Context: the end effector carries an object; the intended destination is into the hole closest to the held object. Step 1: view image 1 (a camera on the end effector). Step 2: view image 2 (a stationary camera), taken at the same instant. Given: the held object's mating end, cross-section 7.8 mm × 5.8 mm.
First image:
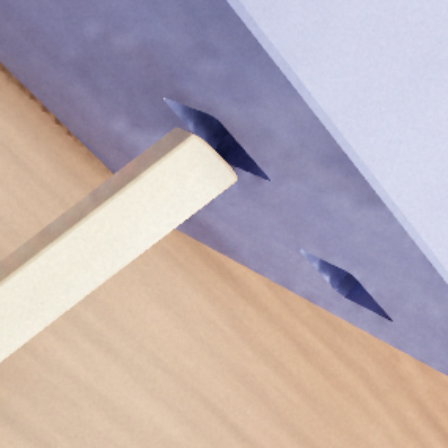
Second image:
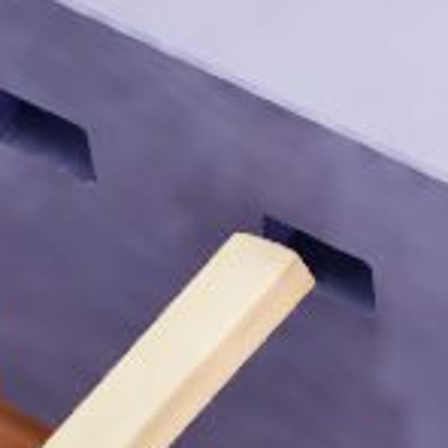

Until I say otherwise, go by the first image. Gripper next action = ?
Swing the object's rear end 13° right, pivoting on its leading end. Twist it 14° clockwise, as seen from its rear end. Move the object 5 mm away from the camera. Then push it straight in.
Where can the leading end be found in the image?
[213, 148]
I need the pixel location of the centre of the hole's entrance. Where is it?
[216, 139]
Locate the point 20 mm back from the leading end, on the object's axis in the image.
[72, 260]
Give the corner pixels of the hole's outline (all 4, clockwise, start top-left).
[160, 96], [215, 116], [273, 182], [216, 158]
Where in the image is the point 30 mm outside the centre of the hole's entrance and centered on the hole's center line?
[54, 344]
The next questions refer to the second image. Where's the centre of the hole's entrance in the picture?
[319, 267]
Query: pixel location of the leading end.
[282, 251]
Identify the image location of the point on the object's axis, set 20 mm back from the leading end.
[146, 403]
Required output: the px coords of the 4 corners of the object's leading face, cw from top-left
[246, 219], [299, 251], [318, 283], [266, 251]
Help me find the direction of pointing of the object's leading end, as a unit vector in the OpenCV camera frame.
[0.66, -0.73, 0.20]
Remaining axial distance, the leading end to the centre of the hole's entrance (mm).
2 mm
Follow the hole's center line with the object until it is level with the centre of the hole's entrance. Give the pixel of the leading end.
[294, 235]
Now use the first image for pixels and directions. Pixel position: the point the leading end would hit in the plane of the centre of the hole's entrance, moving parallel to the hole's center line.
[225, 133]
